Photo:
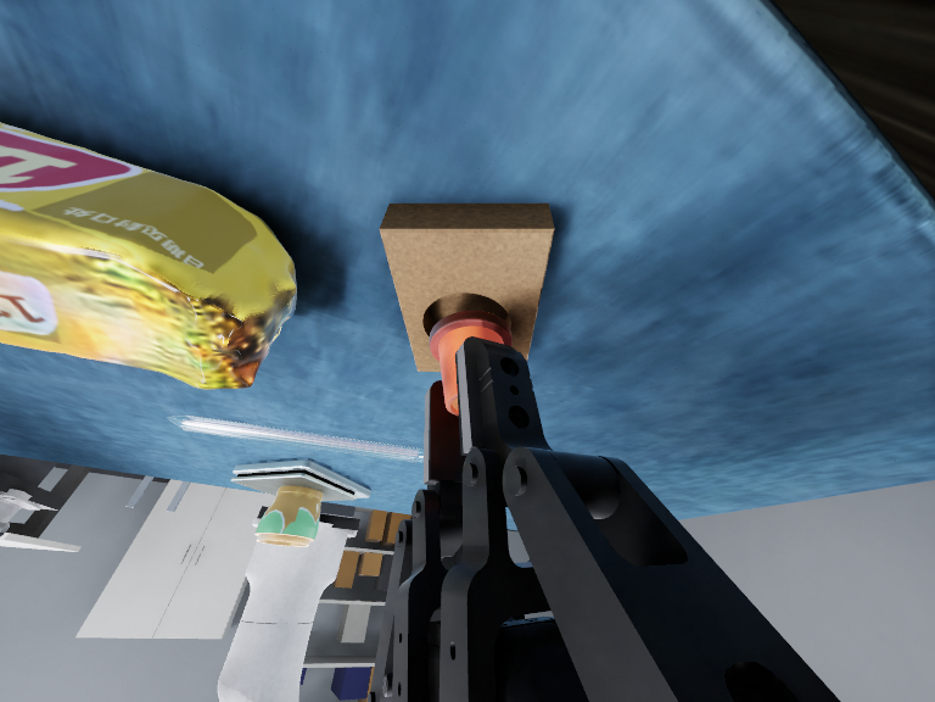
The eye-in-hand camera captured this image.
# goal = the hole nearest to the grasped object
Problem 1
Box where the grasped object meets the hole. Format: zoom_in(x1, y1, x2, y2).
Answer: zoom_in(410, 230, 570, 390)
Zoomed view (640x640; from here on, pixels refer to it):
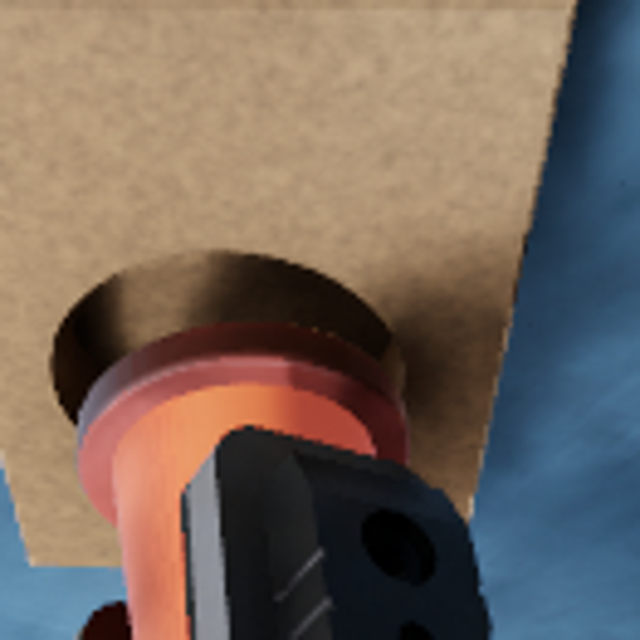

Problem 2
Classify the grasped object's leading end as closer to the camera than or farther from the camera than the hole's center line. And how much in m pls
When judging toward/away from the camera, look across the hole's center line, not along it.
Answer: Farther, 0.0032 m

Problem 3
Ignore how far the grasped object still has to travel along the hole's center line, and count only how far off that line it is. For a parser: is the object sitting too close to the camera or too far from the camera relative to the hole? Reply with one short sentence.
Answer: It is too far from the camera.

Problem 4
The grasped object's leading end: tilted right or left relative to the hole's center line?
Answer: Left

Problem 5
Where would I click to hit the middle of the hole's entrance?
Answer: (226, 384)

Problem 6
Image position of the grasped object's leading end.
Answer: (241, 432)

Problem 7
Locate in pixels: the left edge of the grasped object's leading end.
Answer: (77, 434)

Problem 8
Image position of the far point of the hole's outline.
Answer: (220, 491)

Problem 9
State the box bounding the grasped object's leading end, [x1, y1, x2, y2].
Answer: [78, 317, 404, 526]

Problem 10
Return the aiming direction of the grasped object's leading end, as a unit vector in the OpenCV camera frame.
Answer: [-0.04, -0.80, 0.60]

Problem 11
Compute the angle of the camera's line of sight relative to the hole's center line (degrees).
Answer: 47.6°

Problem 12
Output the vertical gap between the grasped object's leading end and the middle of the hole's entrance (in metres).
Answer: 0.0036 m

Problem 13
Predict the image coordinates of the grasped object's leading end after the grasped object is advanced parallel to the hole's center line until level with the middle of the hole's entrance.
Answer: (243, 406)
